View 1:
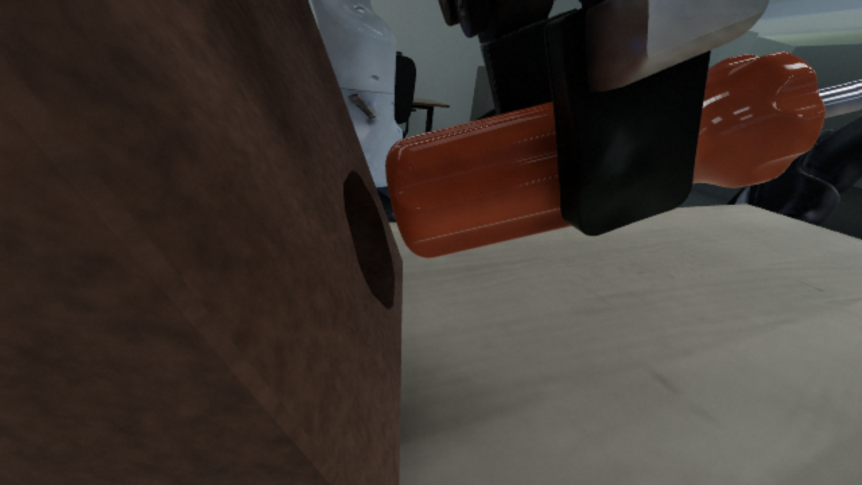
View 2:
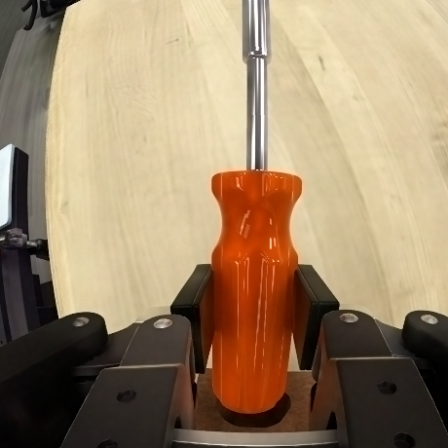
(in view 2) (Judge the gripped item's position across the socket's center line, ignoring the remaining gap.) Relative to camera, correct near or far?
Far
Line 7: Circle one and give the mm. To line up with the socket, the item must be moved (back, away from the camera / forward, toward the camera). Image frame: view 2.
Back, away from the camera, 6.4 mm
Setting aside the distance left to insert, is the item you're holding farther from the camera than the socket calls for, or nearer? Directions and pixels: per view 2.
Nearer
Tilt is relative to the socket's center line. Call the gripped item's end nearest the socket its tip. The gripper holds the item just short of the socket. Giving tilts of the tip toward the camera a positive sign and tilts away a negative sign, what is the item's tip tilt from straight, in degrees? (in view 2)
+2°
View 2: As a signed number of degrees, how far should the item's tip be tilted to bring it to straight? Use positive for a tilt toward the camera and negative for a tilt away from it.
-2°
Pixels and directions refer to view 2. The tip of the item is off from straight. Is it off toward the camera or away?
toward
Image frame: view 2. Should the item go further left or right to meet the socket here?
right
